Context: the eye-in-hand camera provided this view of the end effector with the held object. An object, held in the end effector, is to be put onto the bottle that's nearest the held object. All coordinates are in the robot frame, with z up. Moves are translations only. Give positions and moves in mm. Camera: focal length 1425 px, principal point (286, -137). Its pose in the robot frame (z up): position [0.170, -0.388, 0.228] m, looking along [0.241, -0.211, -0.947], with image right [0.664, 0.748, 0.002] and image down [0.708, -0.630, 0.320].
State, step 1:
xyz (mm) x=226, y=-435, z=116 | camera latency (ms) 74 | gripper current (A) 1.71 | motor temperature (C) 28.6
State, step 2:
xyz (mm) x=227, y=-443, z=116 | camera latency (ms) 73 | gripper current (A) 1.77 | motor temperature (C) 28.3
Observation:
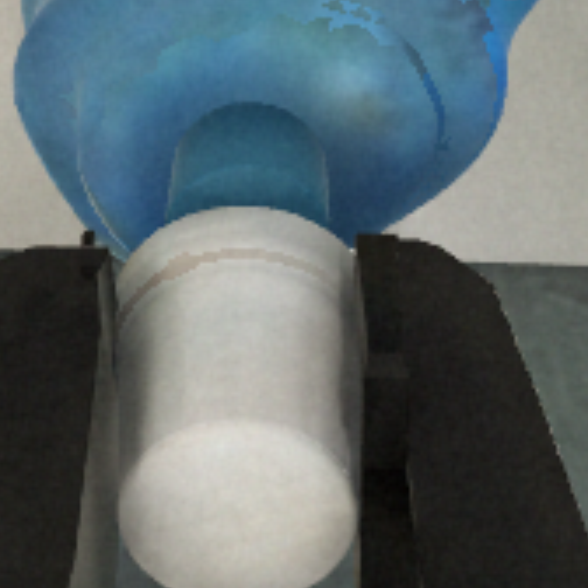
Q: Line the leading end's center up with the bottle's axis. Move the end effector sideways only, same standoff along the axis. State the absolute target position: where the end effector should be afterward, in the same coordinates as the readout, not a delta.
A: x=222, y=-438, z=116
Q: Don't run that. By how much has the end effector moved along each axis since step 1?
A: x=1, y=-8, z=0
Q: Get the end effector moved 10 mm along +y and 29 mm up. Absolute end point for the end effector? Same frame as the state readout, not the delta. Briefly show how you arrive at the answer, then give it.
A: Now at x=227, y=-443, z=116
Move by x=0, y=10, z=29
x: 227 + 0 = 227
y: -443 + 10 = -433
z: 116 + 29 = 145
Answer: x=227, y=-433, z=145
